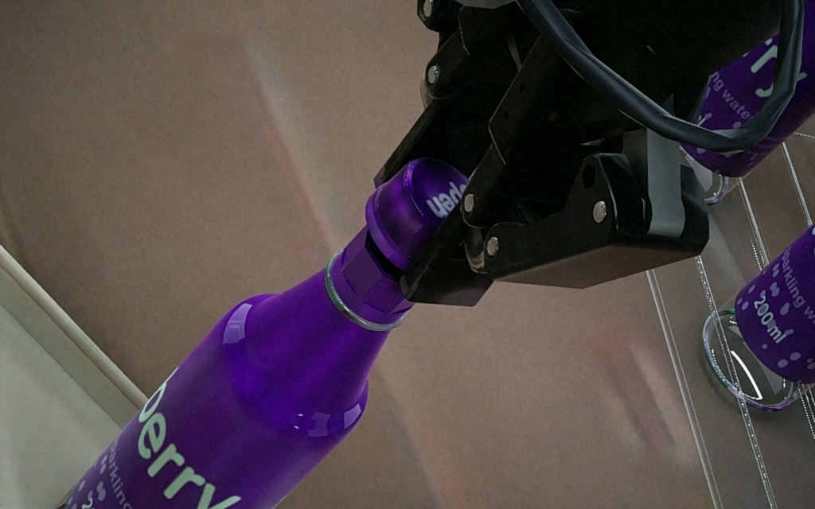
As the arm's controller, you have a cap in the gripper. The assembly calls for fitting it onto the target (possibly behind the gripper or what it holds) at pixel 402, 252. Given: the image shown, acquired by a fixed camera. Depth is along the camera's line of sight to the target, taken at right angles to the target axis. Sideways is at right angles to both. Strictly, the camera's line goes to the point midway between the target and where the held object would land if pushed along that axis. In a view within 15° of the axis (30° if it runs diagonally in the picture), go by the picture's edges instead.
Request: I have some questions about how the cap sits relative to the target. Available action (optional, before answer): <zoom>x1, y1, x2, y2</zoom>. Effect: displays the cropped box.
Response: <zoom>330, 180, 490, 340</zoom>
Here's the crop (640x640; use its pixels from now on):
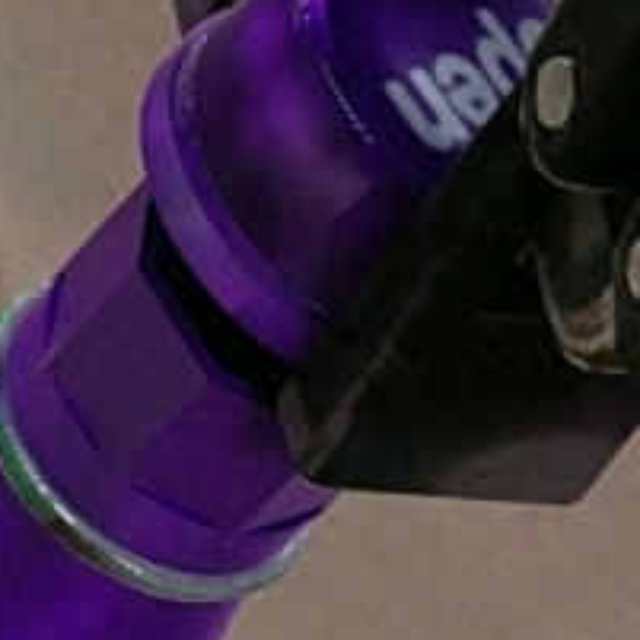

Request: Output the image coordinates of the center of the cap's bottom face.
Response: (316, 215)

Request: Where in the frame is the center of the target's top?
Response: (288, 288)

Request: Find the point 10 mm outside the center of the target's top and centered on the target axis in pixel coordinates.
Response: (366, 205)

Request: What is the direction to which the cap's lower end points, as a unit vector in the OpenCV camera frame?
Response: [-0.60, 0.54, 0.60]

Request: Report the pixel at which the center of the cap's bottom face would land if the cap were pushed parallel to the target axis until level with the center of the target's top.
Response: (285, 248)

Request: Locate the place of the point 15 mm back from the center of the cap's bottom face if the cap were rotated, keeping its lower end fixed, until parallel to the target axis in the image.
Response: (434, 90)

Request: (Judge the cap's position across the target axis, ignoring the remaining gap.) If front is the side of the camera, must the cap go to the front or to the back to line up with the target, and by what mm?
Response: To the front, 2.8 mm.

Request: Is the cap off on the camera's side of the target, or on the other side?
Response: the other side

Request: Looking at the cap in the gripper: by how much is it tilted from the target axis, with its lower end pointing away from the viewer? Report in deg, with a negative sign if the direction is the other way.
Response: -4

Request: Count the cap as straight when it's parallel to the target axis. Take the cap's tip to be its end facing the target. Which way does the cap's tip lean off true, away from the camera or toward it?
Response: Toward

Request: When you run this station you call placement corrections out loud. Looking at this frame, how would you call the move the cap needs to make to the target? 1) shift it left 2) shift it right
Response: 2

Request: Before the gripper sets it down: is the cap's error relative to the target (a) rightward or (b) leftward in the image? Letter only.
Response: b
